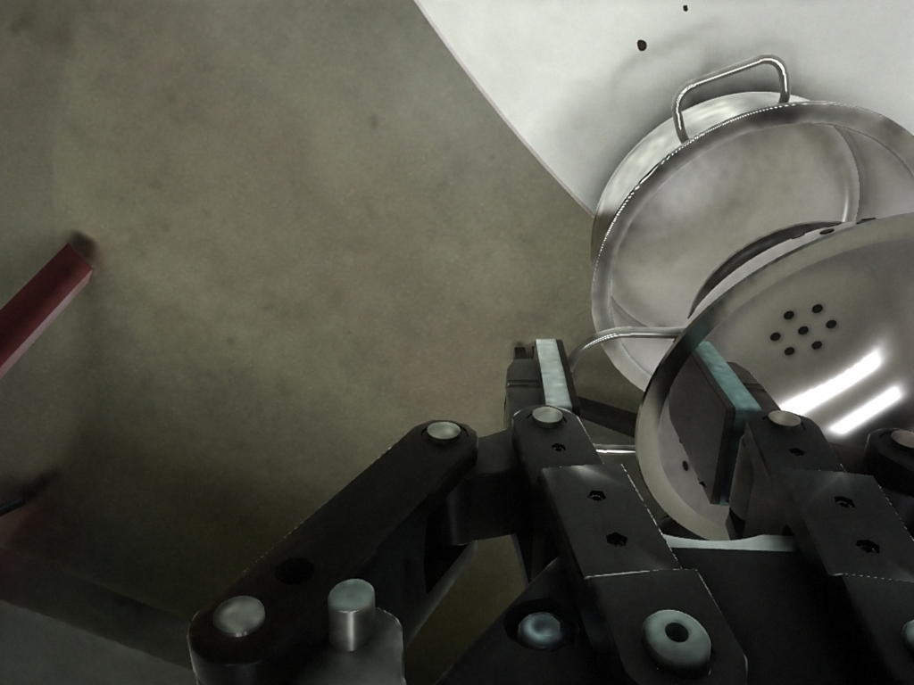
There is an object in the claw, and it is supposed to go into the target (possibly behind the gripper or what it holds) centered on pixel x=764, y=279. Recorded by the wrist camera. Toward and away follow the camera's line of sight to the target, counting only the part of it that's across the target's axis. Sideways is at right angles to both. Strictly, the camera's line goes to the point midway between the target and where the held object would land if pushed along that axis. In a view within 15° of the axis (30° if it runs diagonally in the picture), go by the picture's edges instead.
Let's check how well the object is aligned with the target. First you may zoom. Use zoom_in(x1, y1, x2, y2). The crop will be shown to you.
zoom_in(444, 0, 914, 470)
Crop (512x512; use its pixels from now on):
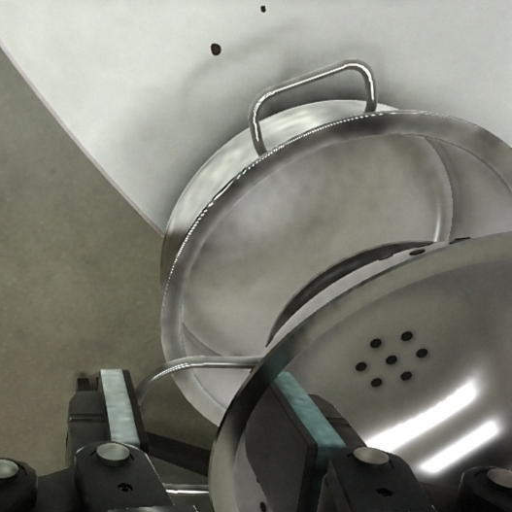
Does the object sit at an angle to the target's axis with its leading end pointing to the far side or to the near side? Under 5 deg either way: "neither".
neither
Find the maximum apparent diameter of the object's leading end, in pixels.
249 px
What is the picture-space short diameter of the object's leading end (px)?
174 px
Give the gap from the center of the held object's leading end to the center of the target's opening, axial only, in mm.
17.9 mm
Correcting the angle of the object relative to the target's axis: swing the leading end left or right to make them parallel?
Left
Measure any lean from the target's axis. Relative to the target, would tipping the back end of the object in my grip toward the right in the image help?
Yes
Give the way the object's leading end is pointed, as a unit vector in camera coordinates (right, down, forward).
[0.00, -0.59, 0.81]
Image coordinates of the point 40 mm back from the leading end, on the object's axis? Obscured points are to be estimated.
(457, 452)
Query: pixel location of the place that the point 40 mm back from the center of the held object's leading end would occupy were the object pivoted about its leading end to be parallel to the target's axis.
(462, 446)
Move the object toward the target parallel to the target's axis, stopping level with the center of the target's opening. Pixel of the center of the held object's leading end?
(351, 308)
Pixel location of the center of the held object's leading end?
(379, 343)
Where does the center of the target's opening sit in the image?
(349, 304)
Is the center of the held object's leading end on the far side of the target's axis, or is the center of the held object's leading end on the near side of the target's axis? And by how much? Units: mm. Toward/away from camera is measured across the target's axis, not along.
Far side, 1.7 mm
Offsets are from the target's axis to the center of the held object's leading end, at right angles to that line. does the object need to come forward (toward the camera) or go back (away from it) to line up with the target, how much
forward, 1.7 mm
